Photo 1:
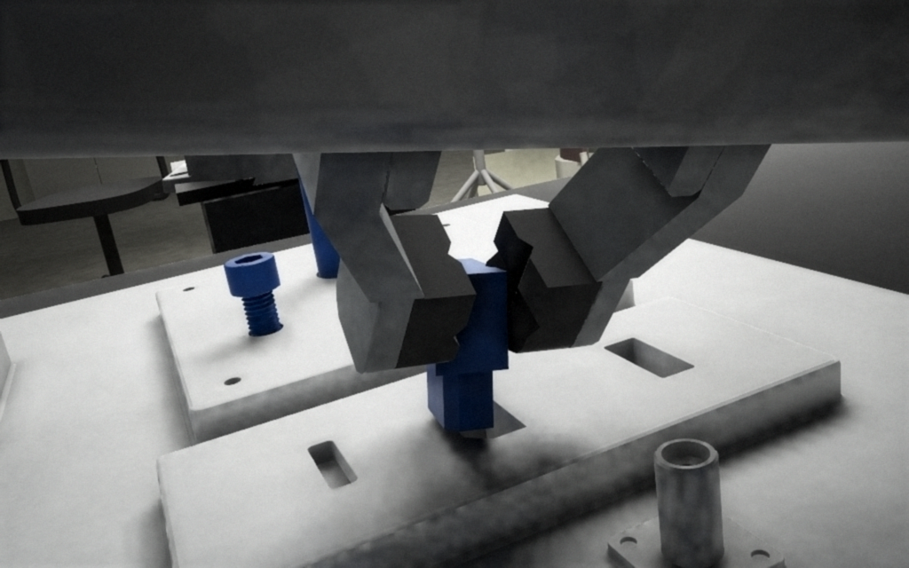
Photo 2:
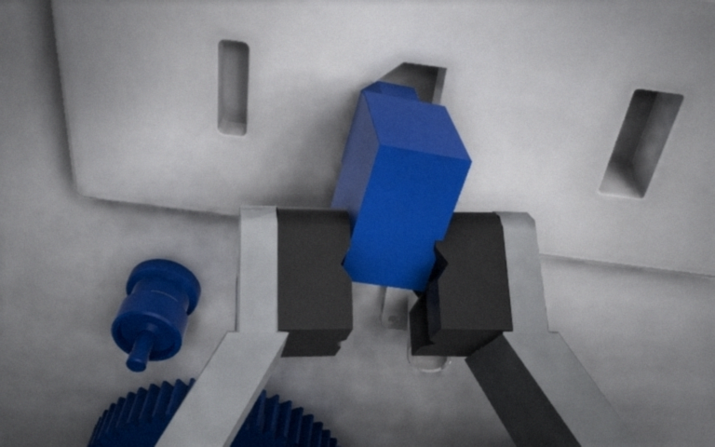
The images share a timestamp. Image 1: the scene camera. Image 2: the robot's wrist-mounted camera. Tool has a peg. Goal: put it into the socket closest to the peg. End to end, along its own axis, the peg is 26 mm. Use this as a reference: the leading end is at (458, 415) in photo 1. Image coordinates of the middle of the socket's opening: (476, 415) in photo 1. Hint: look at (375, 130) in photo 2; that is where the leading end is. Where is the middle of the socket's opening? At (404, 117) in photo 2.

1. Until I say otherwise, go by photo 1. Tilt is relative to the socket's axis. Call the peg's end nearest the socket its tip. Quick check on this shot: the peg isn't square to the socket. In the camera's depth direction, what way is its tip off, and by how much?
Toward the camera, 9°

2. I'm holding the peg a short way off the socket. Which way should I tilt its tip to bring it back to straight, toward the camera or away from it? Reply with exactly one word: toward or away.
away

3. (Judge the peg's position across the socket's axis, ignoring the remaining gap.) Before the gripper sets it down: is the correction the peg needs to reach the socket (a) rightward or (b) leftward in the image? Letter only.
a

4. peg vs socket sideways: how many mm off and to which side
3 mm, left

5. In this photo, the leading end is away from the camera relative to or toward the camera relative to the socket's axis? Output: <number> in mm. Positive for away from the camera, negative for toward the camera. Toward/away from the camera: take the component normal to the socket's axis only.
-3

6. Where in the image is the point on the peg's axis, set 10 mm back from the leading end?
(456, 360)

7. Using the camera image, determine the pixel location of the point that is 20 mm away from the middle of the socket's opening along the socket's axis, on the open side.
(460, 311)

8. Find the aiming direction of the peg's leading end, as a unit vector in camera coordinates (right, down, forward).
[0.03, 0.99, 0.14]

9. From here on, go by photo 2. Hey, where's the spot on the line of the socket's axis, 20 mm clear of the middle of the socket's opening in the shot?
(401, 191)

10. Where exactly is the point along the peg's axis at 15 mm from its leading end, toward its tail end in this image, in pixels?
(389, 178)

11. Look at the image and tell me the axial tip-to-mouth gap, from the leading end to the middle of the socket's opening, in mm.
2 mm

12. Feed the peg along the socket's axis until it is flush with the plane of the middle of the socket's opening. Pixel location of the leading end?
(376, 124)

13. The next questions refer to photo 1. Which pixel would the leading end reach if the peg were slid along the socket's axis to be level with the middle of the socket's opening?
(459, 426)

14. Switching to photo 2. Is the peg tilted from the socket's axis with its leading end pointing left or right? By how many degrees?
left, 10°

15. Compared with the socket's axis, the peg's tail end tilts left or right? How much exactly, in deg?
right, 10°
